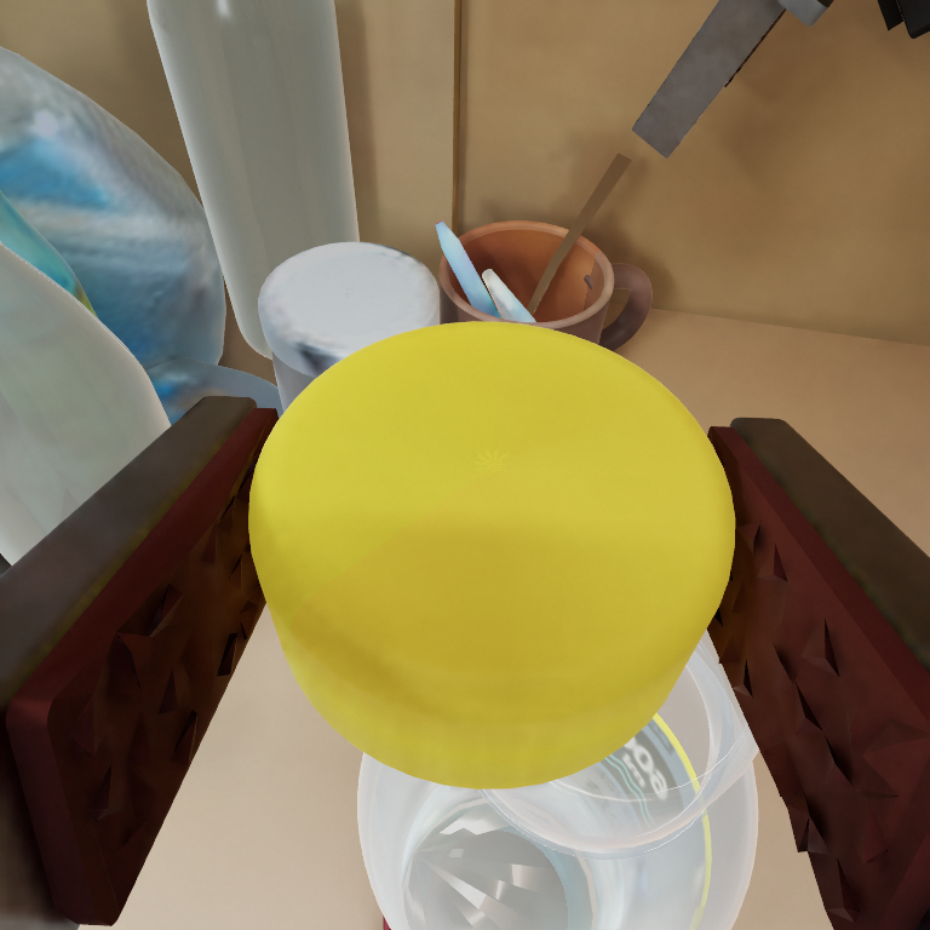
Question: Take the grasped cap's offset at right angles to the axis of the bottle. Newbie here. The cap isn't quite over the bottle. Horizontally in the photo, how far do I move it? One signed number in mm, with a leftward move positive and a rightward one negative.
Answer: -15.3 mm
